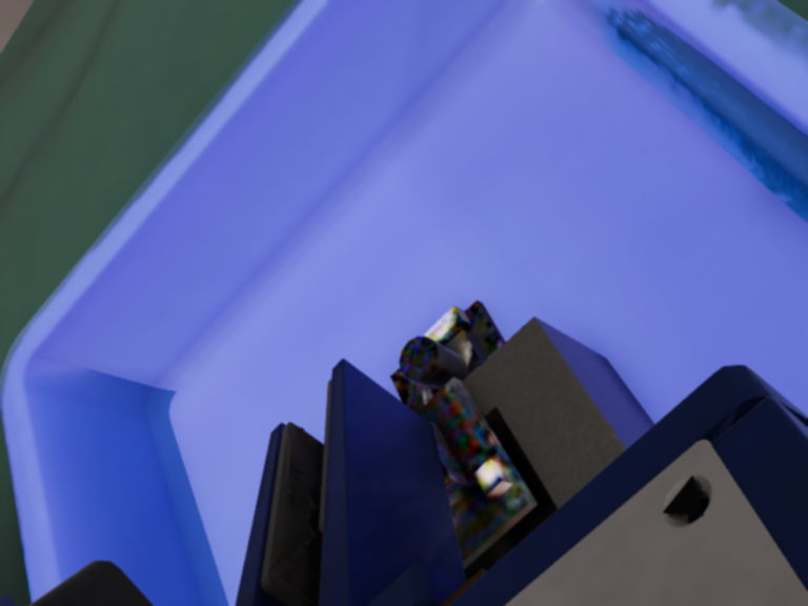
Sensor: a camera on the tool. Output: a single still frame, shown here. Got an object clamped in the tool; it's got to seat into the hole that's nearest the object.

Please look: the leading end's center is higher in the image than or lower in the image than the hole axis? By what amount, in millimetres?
Higher, 7.2 mm
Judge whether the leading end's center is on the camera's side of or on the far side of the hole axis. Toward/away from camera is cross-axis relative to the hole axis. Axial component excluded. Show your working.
Leading end at (441, 490), hole at (471, 530)
Gap along the axis ≈ 1.4 mm
Pushed straight in, it lands at (444, 491)
Its miss has a component of 34.5 px away from the camera
Scale that way ≈ 3.56 px/mm
Offset = 34.5 / 3.56 = 9.7 mm
=> Far side
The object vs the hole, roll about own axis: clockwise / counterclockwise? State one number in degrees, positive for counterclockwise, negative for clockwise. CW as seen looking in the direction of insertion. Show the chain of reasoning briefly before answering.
Across its leading end, its midline runs from (387, 539) to (497, 438)
Matched to the hole, that would run from (386, 537) to (498, 440)
So it's rolled about 2° counterclockwise
=> +2
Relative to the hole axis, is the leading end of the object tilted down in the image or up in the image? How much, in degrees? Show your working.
Leading end at (441, 490)
10 mm back along its center line: (414, 482)
If it were straight, that would be at (415, 484)
The difference has a component of 1.1 px up in the image
At about 4.51 px/mm, that's 1.1 / 4.51 = 0.2 mm
Its back end leans asin(0.2 / 10) = 1° that way, so its leading end points down in the image
=> Down, 1 deg
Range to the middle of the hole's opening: 20.5 cm
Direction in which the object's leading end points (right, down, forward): [0.63, 0.33, 0.70]
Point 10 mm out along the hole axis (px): (446, 525)
